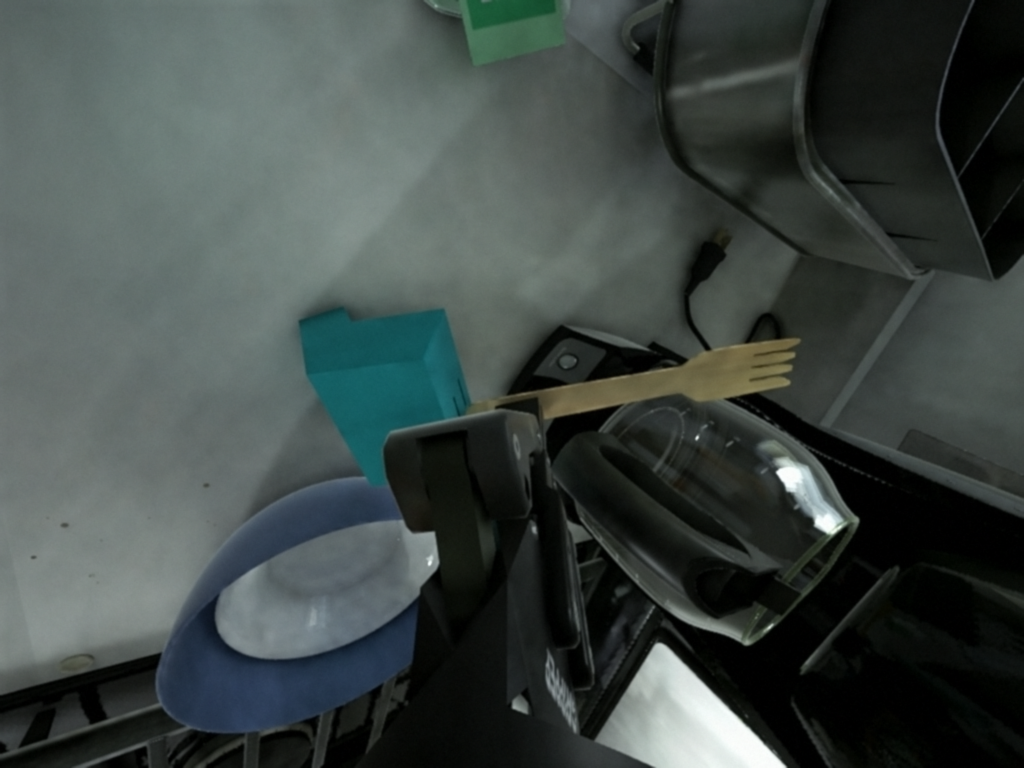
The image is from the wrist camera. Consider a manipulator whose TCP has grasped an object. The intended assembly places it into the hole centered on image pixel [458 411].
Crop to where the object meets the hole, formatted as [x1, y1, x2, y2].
[430, 350, 580, 500]
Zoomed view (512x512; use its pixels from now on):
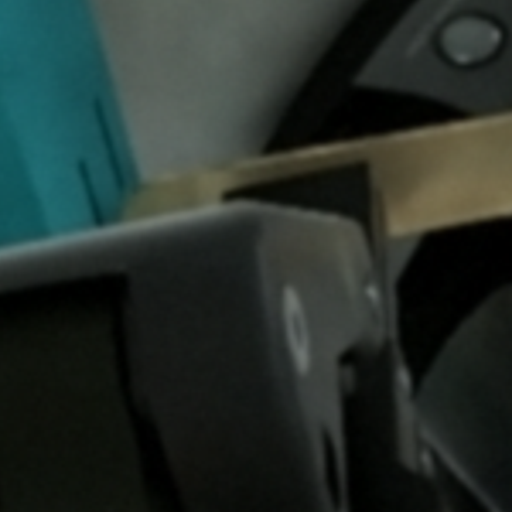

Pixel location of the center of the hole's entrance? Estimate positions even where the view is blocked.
(95, 210)

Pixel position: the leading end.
(120, 236)

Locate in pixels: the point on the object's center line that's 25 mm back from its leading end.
(288, 207)

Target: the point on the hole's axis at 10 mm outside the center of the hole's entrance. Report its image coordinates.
(164, 202)

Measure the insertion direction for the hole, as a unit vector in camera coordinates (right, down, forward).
[-0.99, 0.12, 0.10]

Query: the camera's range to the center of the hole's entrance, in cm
17.9 cm

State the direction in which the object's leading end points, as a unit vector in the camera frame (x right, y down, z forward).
[-0.98, 0.18, 0.04]

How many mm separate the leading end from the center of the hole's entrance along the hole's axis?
2 mm

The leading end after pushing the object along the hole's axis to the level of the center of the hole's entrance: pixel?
(107, 237)

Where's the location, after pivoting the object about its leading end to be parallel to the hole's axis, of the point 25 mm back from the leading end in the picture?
(288, 217)

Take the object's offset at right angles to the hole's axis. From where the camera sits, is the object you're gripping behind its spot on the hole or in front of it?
Behind

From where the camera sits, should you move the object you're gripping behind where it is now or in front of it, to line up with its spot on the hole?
In front

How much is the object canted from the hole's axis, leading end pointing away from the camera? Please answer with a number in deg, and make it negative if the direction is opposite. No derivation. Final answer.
-3

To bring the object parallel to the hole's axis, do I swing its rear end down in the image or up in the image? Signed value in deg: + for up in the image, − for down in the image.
-3

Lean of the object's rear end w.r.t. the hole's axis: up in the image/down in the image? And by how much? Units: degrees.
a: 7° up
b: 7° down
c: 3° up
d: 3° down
c
